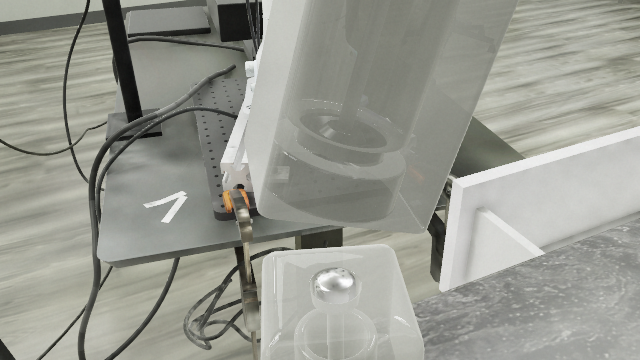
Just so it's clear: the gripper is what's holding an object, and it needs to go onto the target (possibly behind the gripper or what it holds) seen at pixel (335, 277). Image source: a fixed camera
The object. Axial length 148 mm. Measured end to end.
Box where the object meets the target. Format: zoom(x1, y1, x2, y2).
zoom(170, 30, 470, 330)
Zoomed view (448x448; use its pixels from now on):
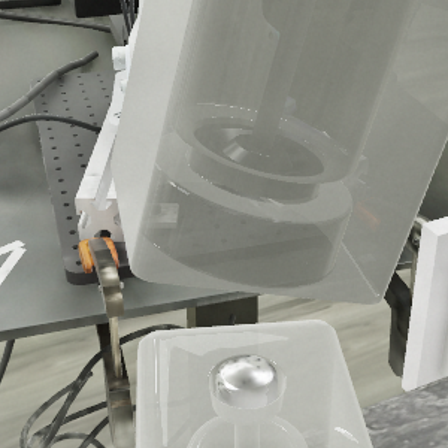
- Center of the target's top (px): (246, 369)
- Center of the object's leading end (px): (235, 229)
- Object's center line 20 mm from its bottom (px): (263, 137)
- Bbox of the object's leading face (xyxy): [108, 162, 386, 309]
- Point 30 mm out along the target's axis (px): (245, 247)
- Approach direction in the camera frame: [0.02, 0.85, 0.52]
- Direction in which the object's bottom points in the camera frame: [-0.25, 0.87, 0.43]
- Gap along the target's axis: 28.2 mm
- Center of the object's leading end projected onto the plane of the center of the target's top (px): (237, 340)

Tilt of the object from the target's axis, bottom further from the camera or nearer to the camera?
Nearer

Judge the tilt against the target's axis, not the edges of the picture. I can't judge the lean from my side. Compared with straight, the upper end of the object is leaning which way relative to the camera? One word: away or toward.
away

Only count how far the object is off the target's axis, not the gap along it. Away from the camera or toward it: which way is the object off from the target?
away

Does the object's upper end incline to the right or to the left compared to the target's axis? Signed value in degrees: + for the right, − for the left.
15

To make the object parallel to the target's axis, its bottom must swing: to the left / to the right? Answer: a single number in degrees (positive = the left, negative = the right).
-15

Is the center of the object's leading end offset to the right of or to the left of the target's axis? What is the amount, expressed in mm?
1.9 mm left

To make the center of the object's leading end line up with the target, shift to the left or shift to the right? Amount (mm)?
1.9 mm right

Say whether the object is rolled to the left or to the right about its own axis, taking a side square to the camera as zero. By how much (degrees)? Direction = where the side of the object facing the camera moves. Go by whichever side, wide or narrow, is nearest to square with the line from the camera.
20° right
